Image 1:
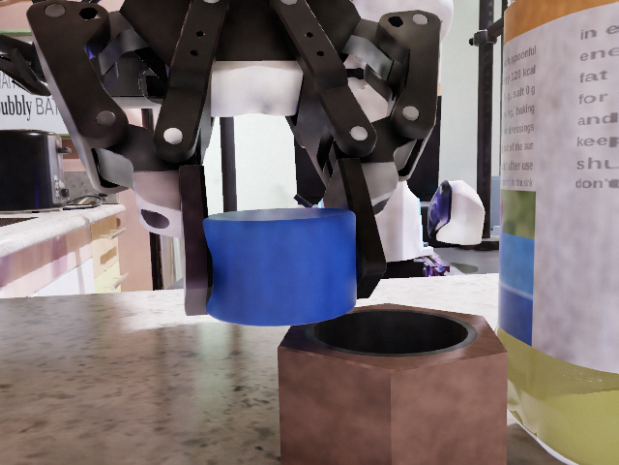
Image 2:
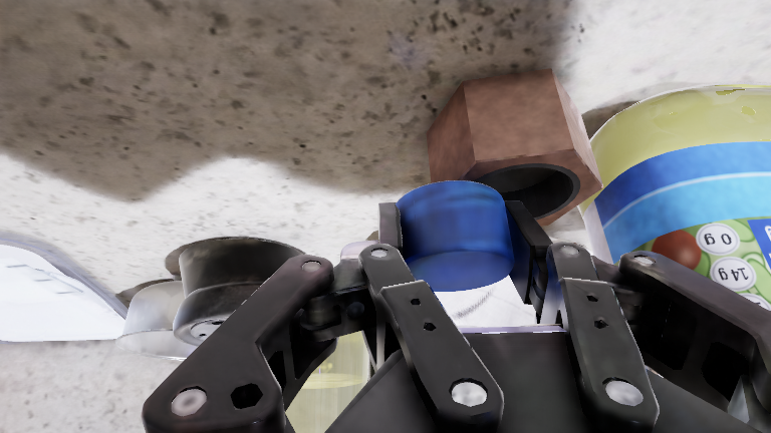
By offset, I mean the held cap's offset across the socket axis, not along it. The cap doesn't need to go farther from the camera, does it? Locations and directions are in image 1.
Yes, it does.
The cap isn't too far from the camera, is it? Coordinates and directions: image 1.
No, it isn't.
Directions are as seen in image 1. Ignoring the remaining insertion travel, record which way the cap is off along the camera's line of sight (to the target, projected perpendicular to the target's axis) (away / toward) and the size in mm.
Toward, 2 mm
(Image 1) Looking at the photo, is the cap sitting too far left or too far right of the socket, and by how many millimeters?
Too far left, 30 mm
